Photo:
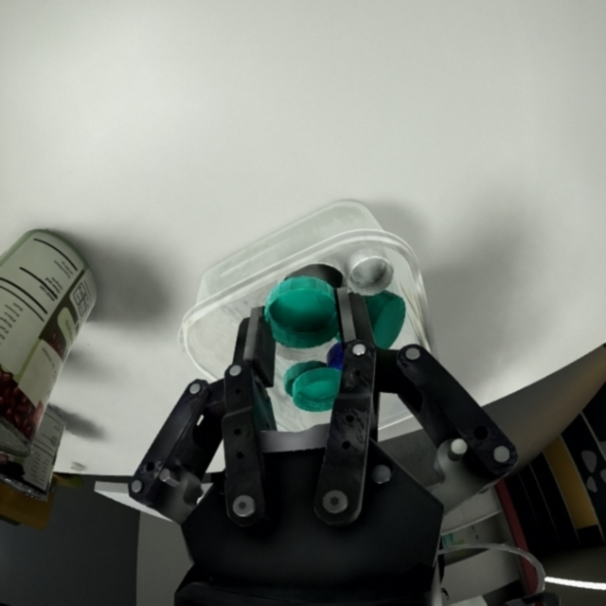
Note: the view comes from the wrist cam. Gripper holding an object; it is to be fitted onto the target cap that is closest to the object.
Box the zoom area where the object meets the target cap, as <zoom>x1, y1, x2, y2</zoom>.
<zoom>210, 190, 390, 370</zoom>
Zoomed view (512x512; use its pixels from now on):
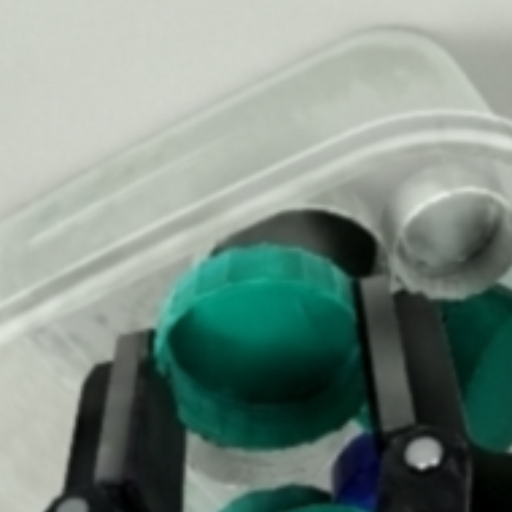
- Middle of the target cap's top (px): (296, 291)
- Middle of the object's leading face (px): (265, 329)
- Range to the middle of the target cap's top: 16.8 cm
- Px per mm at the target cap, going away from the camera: 3.9
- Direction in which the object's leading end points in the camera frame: [-0.01, -0.63, 0.77]
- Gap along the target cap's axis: 10.5 mm
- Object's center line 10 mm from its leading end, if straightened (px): (272, 366)
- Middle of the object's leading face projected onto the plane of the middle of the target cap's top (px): (259, 294)
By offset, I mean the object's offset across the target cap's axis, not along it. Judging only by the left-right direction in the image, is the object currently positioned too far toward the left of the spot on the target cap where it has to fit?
Yes
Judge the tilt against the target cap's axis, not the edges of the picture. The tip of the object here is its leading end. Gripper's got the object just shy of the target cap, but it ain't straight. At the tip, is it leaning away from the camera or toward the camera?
Away
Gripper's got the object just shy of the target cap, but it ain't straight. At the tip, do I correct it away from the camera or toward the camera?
Toward
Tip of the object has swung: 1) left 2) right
2
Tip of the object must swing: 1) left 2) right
1
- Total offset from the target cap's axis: 7.3 mm
